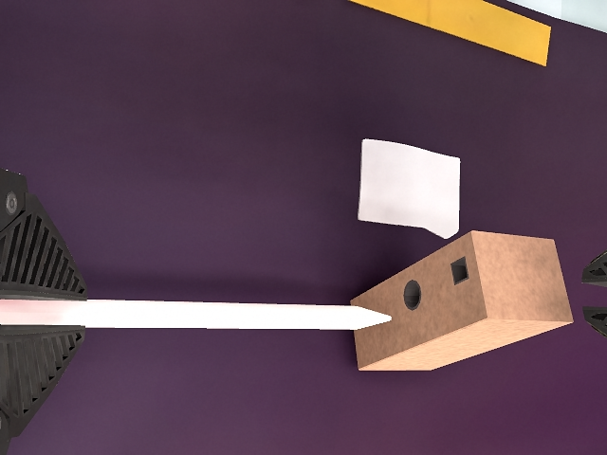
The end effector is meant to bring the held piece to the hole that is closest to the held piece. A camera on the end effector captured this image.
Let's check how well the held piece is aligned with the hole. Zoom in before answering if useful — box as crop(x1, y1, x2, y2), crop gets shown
crop(320, 240, 440, 360)
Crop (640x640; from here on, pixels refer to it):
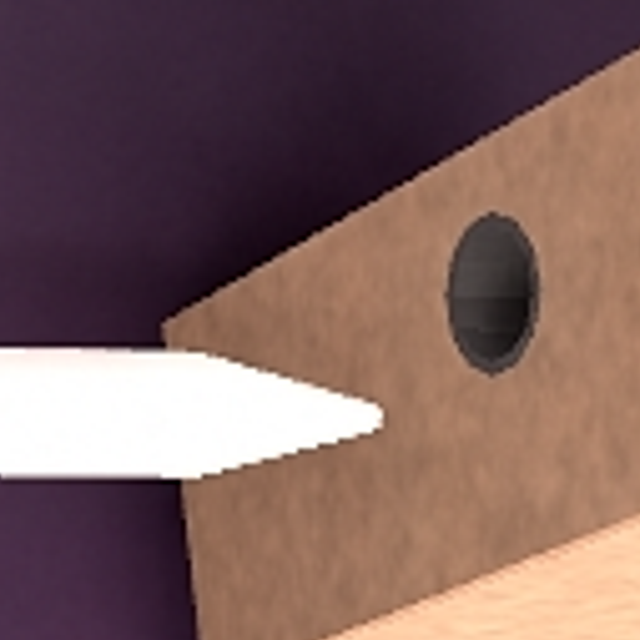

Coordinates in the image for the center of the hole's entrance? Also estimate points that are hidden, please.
(492, 293)

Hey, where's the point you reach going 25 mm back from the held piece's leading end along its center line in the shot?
(72, 412)

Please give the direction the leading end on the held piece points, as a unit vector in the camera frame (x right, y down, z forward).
[0.90, 0.07, 0.42]

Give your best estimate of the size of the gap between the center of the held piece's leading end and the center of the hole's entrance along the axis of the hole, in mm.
10 mm

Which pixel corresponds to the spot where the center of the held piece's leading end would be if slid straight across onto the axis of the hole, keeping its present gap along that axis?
(378, 287)

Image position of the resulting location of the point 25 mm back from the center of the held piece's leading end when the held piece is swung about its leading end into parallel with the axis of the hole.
(74, 405)

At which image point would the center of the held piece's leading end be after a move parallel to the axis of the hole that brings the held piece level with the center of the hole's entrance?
(493, 421)

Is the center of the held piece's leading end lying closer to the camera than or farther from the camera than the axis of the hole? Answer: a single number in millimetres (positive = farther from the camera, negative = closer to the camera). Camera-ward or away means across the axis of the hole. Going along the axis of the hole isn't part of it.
-1
